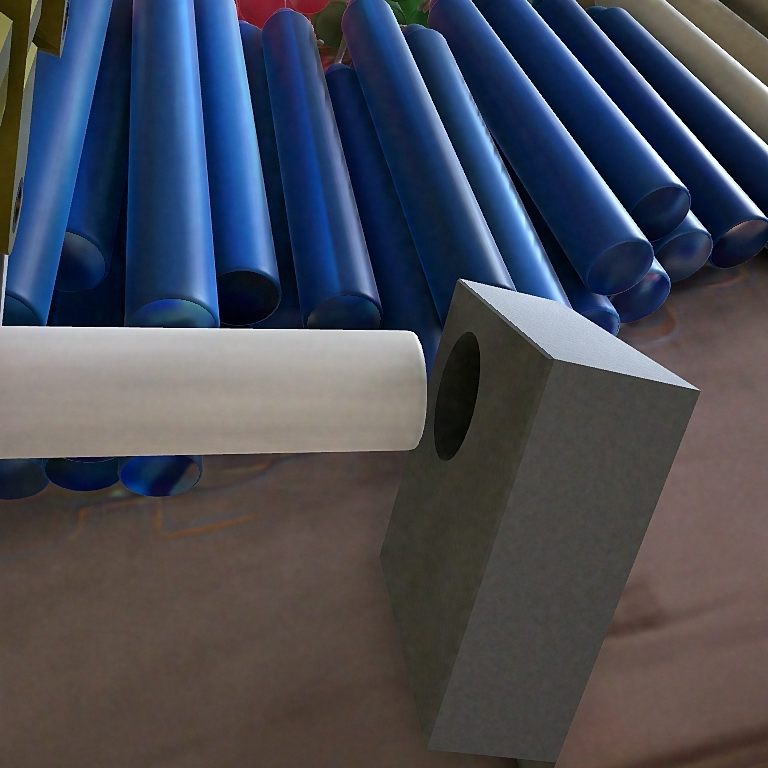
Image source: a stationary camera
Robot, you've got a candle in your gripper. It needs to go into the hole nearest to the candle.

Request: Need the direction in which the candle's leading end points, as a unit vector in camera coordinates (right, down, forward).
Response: [0.98, 0.00, 0.20]
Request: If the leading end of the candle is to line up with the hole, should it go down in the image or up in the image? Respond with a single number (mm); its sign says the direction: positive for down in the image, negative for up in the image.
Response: -0.5
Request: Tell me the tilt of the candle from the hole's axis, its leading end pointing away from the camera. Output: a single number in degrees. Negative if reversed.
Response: 0.0
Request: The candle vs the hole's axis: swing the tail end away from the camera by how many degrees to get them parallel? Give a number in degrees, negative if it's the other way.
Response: 0.0
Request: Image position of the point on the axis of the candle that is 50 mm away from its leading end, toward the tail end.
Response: [148, 391]
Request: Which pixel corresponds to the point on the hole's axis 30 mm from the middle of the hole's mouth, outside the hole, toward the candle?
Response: [307, 366]
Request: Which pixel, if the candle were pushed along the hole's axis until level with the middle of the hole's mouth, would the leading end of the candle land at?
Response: [454, 398]
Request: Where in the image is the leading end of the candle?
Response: [413, 390]
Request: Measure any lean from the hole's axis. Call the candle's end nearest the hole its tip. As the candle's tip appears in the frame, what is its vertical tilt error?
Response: Tip tilted up
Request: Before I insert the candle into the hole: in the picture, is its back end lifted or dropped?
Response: Dropped
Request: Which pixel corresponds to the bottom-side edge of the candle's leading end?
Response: [413, 449]
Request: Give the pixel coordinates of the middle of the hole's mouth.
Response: [455, 396]
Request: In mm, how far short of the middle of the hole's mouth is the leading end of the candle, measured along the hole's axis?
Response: 8.5 mm
